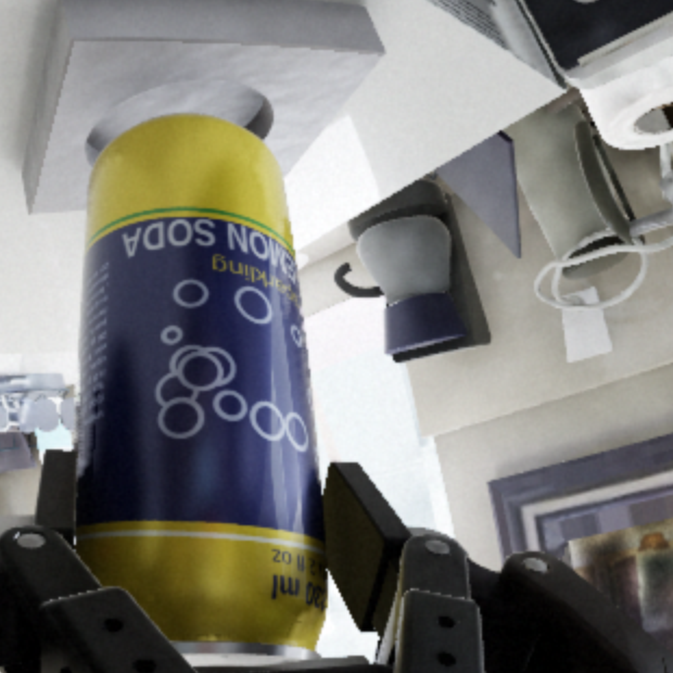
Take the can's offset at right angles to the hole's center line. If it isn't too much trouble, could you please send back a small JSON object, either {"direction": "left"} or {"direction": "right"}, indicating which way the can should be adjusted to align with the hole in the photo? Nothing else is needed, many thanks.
{"direction": "right"}
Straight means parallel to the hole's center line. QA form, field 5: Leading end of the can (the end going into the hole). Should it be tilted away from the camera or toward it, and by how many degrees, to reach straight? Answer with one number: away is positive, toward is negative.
-18°
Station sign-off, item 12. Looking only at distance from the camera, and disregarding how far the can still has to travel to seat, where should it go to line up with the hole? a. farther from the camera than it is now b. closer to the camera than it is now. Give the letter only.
a
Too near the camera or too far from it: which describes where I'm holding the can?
Too near the camera.
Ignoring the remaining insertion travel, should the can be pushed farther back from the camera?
Yes.
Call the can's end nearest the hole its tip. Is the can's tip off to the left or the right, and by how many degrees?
The right, 8°
